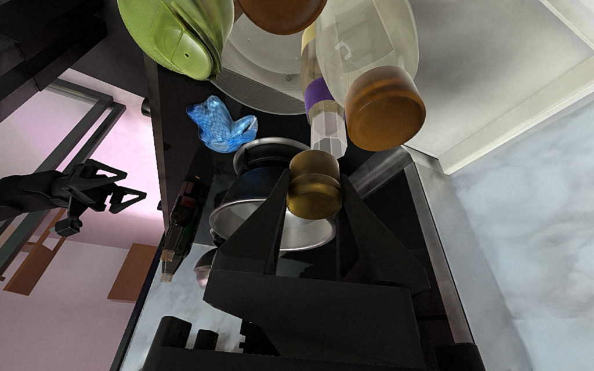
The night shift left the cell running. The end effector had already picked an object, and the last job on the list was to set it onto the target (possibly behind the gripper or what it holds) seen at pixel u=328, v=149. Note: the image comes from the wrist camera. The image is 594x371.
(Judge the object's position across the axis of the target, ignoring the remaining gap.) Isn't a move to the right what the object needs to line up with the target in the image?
Yes
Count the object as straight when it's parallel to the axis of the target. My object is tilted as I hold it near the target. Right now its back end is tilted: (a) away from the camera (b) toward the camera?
b
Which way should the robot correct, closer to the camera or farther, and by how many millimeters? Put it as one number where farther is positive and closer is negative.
+6.9 mm
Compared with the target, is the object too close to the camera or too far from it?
Too close
